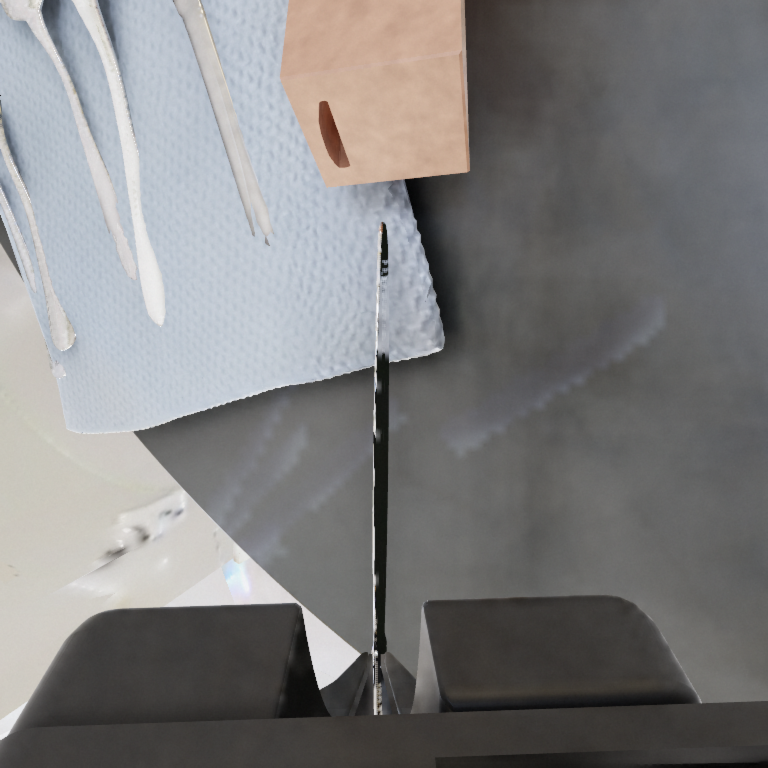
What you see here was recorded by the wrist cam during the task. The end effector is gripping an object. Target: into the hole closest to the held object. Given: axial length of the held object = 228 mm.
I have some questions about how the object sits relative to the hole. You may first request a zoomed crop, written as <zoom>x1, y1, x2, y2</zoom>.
<zoom>160, 60, 590, 490</zoom>
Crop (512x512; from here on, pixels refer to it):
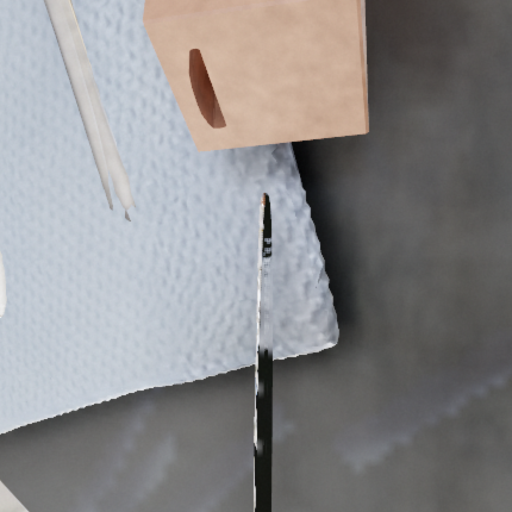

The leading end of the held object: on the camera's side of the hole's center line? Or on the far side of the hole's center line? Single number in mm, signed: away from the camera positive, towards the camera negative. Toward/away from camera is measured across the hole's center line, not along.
17.4

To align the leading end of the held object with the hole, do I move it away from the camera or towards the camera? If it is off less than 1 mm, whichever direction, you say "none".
towards

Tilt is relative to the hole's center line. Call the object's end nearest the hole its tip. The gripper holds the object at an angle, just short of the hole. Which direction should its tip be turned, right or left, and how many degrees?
Right, 2.5 degrees

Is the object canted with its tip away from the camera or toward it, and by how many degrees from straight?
Tip toward the camera, 31.2°

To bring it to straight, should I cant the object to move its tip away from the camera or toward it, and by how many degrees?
Tip away from the camera, 31.2°

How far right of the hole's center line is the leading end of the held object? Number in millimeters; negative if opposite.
12.4

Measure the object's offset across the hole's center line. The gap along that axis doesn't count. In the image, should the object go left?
Yes

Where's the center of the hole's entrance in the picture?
(203, 91)

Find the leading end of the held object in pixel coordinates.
(265, 192)

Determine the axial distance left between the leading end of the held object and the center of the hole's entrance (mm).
7.5 mm

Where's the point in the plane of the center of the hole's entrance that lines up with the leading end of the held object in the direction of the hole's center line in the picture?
(266, 161)

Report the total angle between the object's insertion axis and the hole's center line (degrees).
31.3°
